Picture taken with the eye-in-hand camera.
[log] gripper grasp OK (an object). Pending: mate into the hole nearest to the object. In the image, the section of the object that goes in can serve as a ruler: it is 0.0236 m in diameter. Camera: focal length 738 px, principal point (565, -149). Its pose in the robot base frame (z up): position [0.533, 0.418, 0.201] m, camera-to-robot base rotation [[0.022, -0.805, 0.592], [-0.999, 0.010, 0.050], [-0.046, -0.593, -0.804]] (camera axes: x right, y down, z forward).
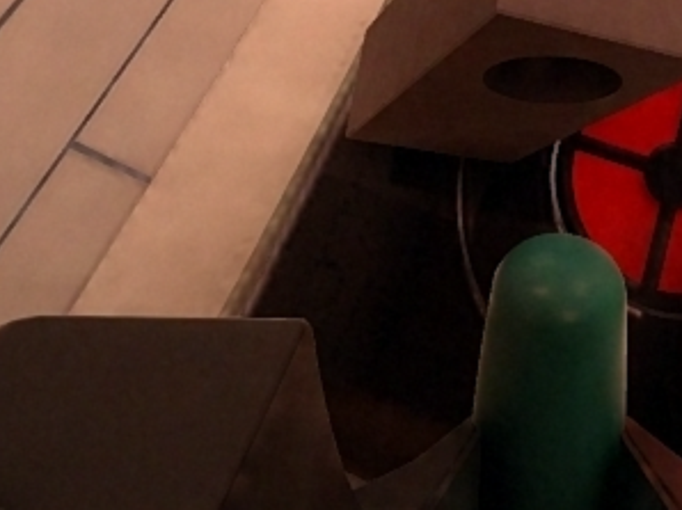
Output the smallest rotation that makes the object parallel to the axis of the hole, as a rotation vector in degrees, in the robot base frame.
[0, 33, 3]
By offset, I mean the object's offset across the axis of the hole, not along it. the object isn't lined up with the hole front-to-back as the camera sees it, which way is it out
back, away from the camera
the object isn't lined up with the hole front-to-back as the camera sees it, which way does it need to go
forward, toward the camera
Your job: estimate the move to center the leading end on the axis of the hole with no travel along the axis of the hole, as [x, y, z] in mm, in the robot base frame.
[0.0, 1.9, 5.3]
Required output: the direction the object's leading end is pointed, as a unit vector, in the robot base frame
[0.84, -0.05, 0.54]
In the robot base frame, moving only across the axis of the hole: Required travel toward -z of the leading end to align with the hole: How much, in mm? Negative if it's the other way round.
-5.3
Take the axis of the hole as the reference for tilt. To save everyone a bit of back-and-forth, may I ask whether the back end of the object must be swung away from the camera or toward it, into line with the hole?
Toward
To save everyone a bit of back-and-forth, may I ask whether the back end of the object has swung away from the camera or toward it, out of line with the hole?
Away
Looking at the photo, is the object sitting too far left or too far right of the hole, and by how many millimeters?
Too far right, 2.2 mm
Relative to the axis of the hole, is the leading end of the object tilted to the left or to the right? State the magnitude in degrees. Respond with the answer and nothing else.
1° right
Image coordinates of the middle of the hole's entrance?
(552, 81)
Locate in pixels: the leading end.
(560, 242)
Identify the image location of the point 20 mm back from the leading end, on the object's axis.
(555, 365)
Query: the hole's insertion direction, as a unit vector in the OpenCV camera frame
[0.02, -0.81, 0.59]
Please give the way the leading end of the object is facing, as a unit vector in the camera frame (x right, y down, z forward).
[0.04, -1.00, 0.06]
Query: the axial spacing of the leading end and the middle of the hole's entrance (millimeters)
25.8
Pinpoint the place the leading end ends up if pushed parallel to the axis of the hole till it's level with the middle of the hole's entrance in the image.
(564, 91)
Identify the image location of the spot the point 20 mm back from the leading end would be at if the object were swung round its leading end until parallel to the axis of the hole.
(557, 388)
